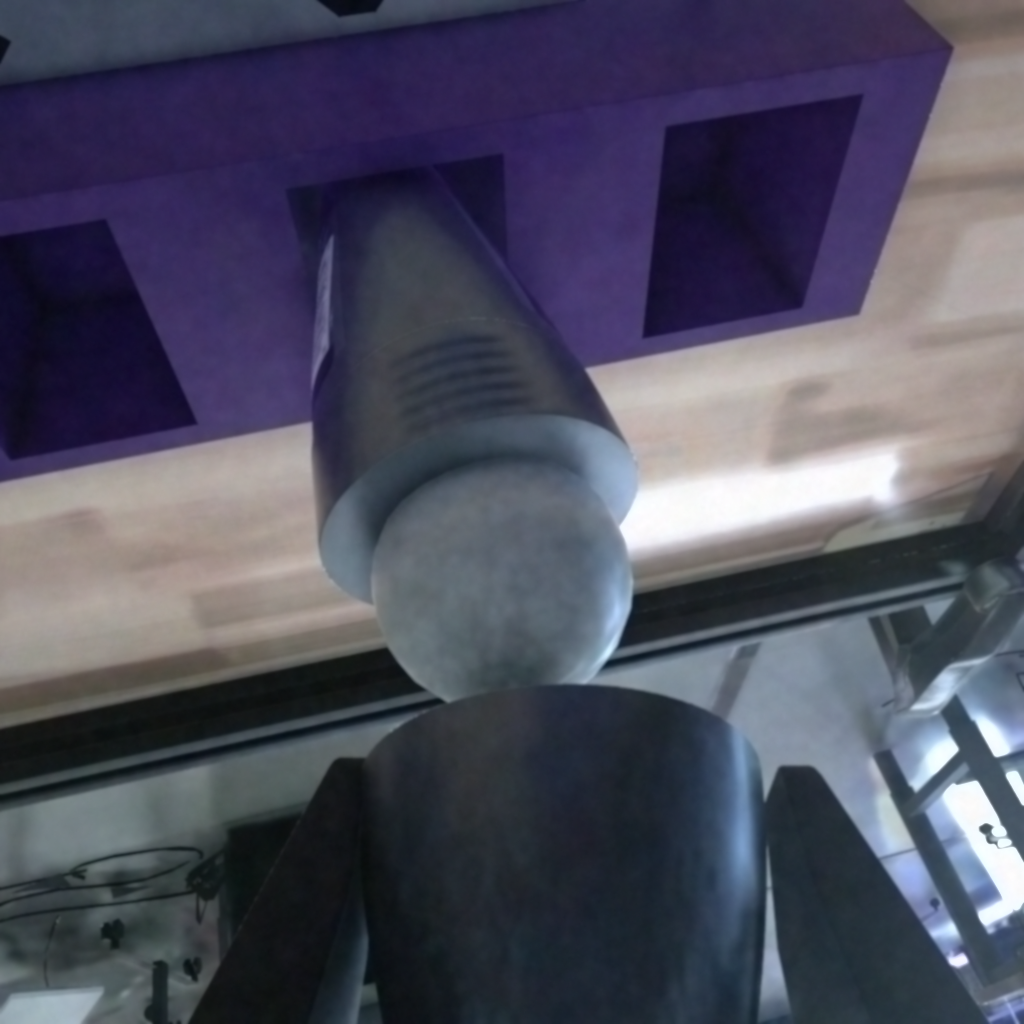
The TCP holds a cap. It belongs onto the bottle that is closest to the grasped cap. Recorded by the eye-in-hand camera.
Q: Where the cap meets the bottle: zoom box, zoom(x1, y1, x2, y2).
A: zoom(210, 414, 820, 1024)
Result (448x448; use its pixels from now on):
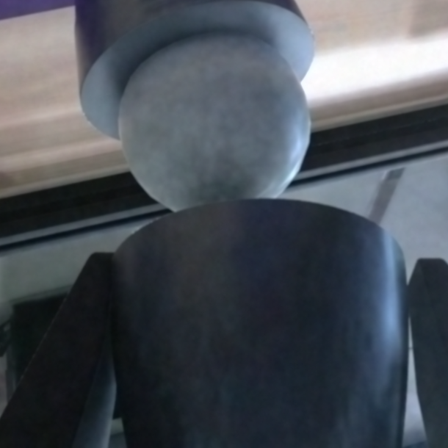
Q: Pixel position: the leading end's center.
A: (256, 276)
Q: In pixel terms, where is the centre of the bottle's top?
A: (238, 206)
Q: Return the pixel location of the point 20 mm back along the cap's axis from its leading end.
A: (261, 415)
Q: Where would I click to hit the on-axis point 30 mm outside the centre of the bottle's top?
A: (292, 401)
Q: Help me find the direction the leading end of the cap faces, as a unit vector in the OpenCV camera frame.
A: [0.00, -0.73, 0.68]
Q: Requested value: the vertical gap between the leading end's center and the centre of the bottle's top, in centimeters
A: 1.17 cm
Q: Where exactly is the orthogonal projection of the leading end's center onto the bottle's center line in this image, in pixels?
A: (257, 274)
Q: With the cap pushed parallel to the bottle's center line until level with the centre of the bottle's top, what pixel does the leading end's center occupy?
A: (237, 208)
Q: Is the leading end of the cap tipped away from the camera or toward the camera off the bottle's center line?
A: away
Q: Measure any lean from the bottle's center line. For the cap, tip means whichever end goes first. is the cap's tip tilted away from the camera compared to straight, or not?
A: yes
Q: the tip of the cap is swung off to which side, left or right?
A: right
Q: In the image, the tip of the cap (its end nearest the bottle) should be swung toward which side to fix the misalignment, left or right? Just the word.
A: left
